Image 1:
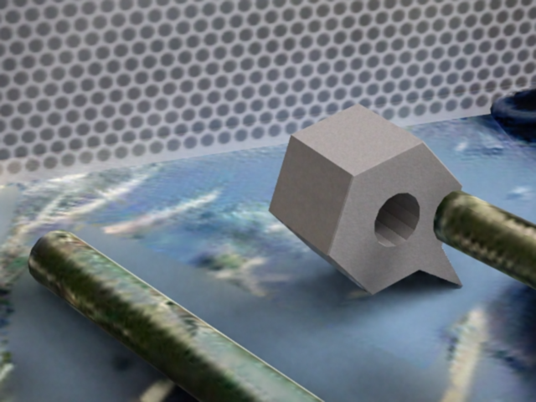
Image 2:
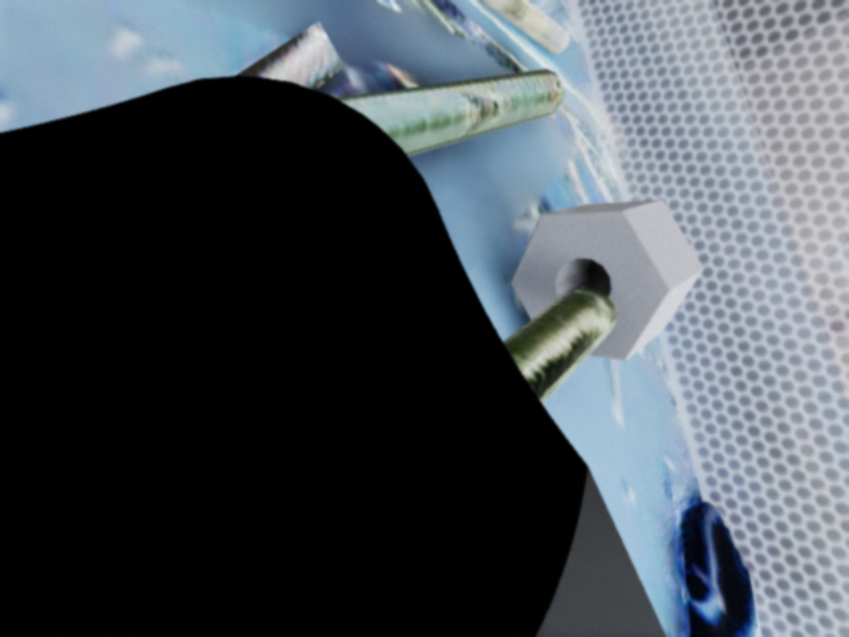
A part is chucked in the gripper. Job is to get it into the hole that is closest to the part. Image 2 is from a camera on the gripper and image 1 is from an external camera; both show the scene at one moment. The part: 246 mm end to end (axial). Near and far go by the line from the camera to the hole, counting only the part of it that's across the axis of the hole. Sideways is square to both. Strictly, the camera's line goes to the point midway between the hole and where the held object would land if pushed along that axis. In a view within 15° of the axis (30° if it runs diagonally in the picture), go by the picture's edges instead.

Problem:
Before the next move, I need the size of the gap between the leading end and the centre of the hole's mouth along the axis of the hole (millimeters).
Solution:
26.9 mm
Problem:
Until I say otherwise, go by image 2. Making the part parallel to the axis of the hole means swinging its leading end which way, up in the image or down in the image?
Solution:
down
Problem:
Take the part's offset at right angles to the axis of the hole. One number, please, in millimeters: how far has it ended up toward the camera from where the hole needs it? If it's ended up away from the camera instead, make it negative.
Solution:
+9.4 mm
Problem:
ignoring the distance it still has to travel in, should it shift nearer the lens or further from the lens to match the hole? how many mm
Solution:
further from the lens, 9.4 mm
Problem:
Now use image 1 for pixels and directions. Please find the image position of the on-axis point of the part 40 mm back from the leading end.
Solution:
(517,247)
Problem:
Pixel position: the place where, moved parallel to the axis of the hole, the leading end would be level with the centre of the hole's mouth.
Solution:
(415,193)
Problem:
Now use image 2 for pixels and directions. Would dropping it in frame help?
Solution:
No
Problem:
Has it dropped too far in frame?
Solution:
Yes
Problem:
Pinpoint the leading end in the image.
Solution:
(586,314)
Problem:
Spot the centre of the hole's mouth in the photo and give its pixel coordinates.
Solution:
(582,286)
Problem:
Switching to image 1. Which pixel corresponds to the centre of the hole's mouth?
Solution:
(397,220)
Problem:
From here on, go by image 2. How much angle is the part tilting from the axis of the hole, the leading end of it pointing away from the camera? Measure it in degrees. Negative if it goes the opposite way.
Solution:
+1.1
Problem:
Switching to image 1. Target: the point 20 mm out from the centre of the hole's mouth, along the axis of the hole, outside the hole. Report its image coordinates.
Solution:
(423,237)
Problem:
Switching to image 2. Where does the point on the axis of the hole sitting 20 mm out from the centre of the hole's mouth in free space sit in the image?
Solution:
(563,295)
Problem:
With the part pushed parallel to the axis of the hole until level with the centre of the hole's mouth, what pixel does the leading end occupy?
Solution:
(611,300)
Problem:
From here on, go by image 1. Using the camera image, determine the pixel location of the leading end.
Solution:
(451,216)
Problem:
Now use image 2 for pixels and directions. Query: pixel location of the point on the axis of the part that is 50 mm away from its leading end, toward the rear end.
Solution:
(536,359)
